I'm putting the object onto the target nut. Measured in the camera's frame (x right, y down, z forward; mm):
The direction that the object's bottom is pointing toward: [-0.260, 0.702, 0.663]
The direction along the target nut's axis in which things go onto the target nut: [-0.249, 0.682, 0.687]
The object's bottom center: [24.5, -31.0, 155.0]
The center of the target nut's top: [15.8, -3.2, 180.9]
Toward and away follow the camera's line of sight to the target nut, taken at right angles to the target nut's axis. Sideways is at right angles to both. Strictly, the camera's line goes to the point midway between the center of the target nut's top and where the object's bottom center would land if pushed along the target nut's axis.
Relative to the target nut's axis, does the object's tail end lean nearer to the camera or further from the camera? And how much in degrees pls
further, 2°
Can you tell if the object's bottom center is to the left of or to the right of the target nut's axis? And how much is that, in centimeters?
left, 0.14 cm
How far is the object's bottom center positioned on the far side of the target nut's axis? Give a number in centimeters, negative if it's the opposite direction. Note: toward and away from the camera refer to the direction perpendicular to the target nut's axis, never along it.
0.10
